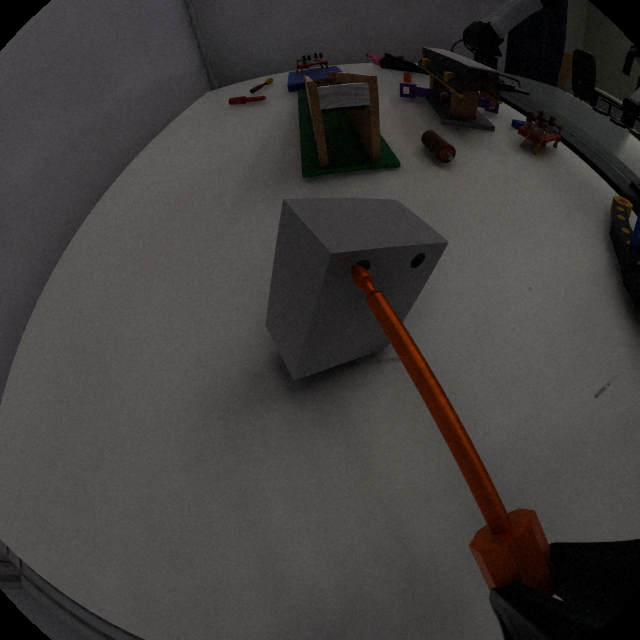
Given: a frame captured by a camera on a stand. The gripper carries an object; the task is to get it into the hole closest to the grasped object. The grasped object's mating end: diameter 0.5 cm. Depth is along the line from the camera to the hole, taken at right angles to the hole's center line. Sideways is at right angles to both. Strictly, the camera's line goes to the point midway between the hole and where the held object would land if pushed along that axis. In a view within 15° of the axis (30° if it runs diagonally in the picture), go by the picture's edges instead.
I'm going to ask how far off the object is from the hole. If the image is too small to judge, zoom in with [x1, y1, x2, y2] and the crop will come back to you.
[330, 230, 460, 360]
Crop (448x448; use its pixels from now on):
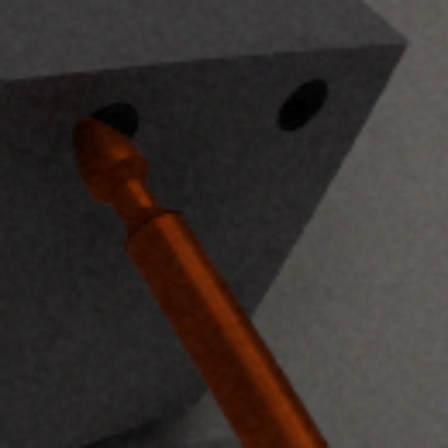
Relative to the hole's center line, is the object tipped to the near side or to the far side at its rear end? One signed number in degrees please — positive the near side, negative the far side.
-1
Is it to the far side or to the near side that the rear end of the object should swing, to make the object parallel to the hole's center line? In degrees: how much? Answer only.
Near side, 1°
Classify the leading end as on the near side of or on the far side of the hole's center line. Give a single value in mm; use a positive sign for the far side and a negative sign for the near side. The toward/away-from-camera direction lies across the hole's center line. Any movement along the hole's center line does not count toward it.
-5
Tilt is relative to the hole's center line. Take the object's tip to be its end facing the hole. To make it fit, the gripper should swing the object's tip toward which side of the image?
Left
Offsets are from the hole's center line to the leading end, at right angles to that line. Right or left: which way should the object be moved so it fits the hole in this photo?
right
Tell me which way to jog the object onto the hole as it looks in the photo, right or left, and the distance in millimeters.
Right, 1 millimeter
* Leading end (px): (83, 124)
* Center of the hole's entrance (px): (105, 134)
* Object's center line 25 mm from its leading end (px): (248, 384)
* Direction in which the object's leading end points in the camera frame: [-0.39, -0.79, 0.48]
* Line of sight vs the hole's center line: 55°
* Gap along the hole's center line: 1 mm
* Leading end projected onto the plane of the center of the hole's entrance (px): (74, 114)
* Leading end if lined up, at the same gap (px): (114, 144)
